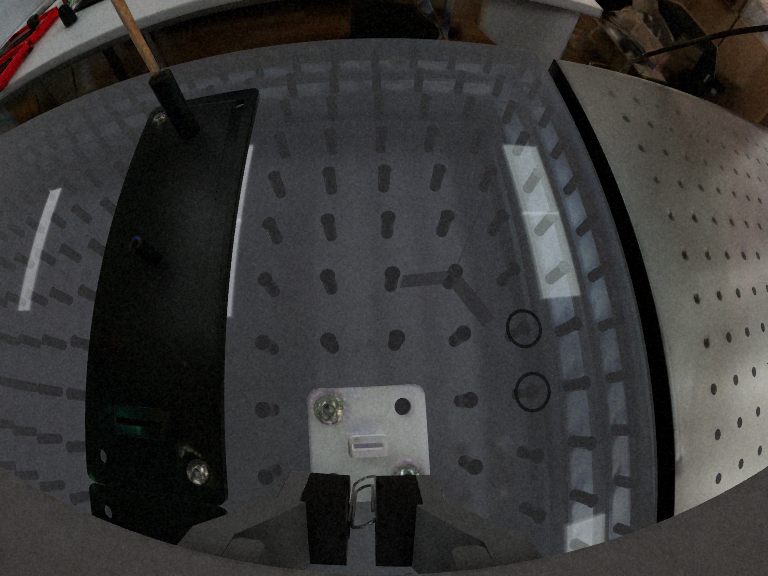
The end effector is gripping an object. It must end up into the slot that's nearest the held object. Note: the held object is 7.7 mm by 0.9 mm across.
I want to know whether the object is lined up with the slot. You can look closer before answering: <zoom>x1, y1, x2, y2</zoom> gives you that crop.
<zoom>300, 440, 400, 540</zoom>
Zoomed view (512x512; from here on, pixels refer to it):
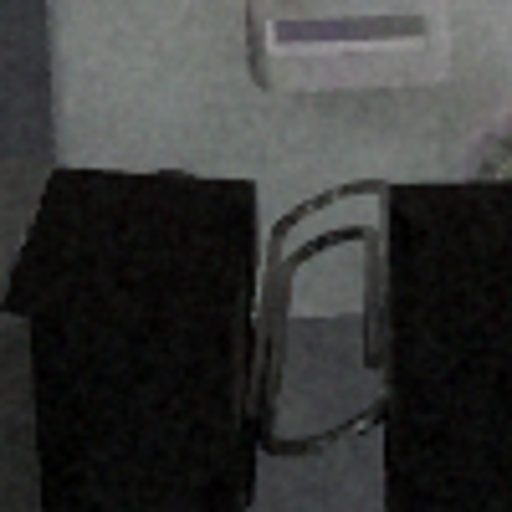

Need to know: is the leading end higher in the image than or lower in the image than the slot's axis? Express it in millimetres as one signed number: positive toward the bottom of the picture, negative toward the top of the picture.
9.1

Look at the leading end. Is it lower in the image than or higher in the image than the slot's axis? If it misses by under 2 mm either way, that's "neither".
Lower

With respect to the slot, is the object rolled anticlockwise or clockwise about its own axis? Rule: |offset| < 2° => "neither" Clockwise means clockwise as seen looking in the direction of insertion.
Anticlockwise

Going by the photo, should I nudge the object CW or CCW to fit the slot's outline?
Nudge it 21° CW.

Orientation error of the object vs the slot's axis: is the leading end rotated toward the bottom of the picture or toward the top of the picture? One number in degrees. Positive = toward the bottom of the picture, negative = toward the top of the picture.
-7

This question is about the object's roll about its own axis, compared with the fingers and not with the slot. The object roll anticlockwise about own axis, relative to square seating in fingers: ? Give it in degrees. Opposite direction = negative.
25

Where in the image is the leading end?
(333, 193)

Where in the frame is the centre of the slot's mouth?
(347, 35)

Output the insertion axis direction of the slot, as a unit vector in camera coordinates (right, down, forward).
[-0.03, 0.32, 0.95]

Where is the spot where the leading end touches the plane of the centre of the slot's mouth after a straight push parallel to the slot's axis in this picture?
(335, 174)

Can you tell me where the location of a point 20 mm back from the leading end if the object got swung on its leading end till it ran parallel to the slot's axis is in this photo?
(325, 271)

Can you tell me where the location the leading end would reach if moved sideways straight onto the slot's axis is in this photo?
(346, 46)

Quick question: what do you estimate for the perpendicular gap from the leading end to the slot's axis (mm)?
9.1
